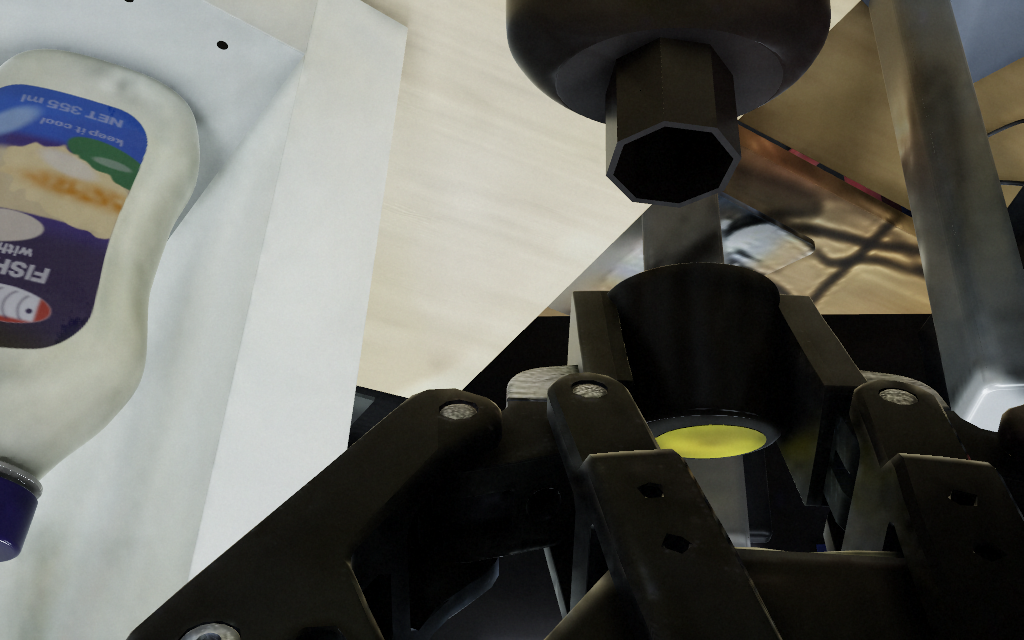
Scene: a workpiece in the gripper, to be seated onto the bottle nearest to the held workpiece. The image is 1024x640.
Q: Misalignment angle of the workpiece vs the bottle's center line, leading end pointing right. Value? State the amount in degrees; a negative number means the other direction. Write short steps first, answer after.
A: Leading end at [689, 302]
20 mm back along its center line: [696, 405]
If it were straight, that would be at [695, 400]
The difference has a component of 0.9 px right
At about 5.84 px/mm, that's 0.9 / 5.84 = 0.2 mm
Its back end leans asin(0.2 / 20) = 1° that way, so its leading end points left
Answer: -1

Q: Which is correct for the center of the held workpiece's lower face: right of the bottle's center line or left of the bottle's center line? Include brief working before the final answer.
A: Leading end at [689, 302], bottle at [672, 166]
Gap along the axis ≈ 29.2 mm
Pushed straight on, it lands at [682, 178]
Its miss has a component of 9.0 px right
Scale that way ≈ 5.11 px/mm
Offset = 9.0 / 5.11 = 1.8 mm
Answer: right

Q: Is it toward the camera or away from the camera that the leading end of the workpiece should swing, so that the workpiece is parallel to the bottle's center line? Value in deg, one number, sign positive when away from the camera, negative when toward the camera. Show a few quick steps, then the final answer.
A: Leading end at [689, 302]
20 mm back along its center line: [696, 405]
If it were straight, that would be at [695, 400]
The difference has a component of 5.7 px away from the camera
At about 2.51 px/mm, that's 5.7 / 2.51 = 2.3 mm
Its back end leans asin(2.3 / 20) = 7° that way, so its leading end points toward the camera
Answer: +7

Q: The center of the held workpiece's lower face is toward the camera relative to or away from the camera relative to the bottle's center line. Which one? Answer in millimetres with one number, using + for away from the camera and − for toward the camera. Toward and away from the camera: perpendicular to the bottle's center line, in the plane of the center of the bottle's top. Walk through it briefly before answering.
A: Leading end at [689, 302], bottle at [672, 166]
Gap along the axis ≈ 29.2 mm
Pushed straight on, it lands at [682, 178]
Its miss has a component of 12.9 px away from the camera
Scale that way ≈ 3.25 px/mm
Offset = 12.9 / 3.25 = 4.0 mm
Answer: +4.0

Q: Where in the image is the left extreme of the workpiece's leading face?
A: [603, 307]

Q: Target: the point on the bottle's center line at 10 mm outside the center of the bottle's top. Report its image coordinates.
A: [674, 207]

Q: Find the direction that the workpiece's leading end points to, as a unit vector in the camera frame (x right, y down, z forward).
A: [0.02, -0.91, 0.42]

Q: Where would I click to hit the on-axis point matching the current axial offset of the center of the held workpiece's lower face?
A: [679, 291]
